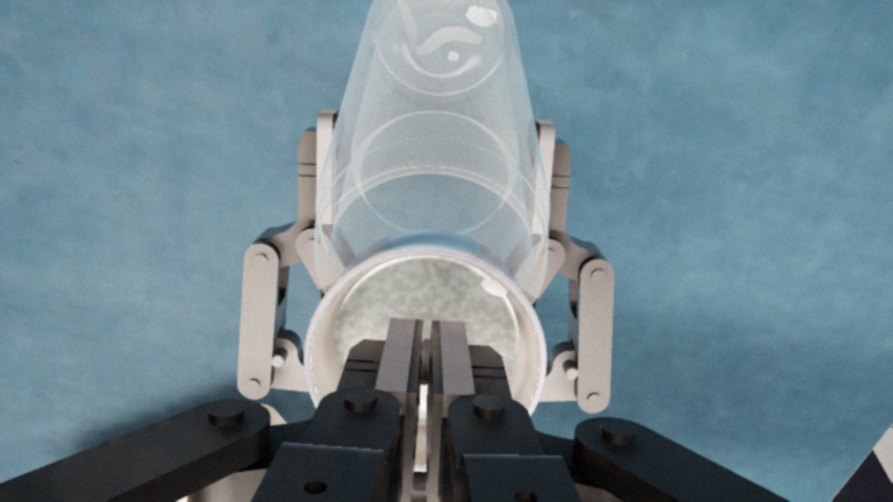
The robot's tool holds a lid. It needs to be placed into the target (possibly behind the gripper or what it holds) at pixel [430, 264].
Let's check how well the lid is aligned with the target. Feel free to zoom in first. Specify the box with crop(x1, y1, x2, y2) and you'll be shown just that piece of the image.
crop(170, 2, 670, 502)
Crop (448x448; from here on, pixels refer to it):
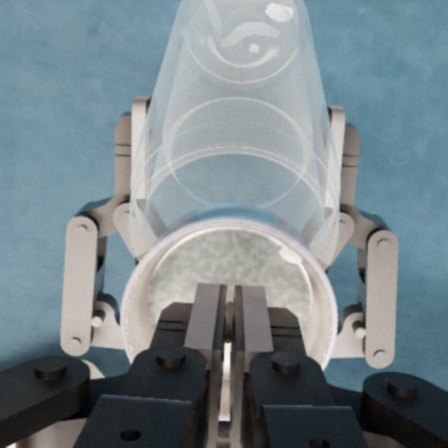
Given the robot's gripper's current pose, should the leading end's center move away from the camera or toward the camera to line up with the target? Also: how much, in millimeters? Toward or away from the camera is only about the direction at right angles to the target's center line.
Away, 0.2 mm
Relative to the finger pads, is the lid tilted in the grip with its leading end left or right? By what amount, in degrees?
0°
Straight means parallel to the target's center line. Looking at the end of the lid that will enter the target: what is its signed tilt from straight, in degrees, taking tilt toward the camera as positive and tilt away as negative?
-19°
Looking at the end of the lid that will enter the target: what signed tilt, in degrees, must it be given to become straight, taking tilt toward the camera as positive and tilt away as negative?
19°
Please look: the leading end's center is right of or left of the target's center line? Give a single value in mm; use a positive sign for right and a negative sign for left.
-0.2
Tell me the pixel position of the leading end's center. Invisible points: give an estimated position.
(230, 290)
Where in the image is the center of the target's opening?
(233, 234)
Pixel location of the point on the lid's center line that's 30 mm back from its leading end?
(228, 340)
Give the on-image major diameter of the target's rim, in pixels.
185 px
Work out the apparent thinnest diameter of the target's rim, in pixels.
148 px
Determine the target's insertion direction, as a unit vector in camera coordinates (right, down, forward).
[0.01, -0.57, 0.82]
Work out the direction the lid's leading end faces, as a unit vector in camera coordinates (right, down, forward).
[0.00, -0.27, 0.96]
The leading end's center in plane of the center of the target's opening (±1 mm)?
No
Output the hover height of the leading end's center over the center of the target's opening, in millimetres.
25.2 mm
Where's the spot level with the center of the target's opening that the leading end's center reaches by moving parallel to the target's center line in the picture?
(233, 234)
